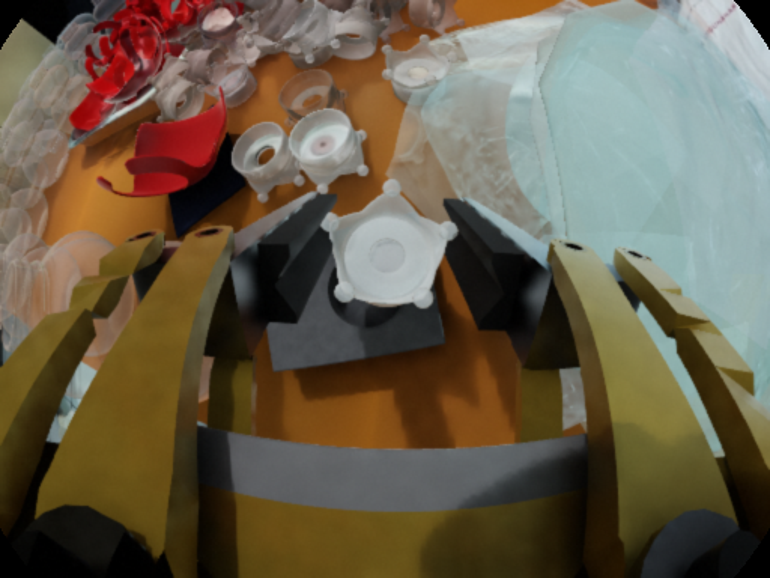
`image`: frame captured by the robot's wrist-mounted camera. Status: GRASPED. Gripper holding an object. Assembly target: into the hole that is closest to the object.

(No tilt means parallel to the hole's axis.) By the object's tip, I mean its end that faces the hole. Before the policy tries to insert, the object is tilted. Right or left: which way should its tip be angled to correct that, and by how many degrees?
Right, 10 degrees
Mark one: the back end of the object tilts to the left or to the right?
right
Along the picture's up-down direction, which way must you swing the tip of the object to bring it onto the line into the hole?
Upward
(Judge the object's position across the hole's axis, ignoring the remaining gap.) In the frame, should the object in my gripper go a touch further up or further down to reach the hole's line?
down
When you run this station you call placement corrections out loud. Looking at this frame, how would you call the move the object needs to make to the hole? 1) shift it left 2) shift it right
1
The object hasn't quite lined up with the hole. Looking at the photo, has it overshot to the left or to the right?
It has overshot to the right.
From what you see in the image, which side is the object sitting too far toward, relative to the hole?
The right
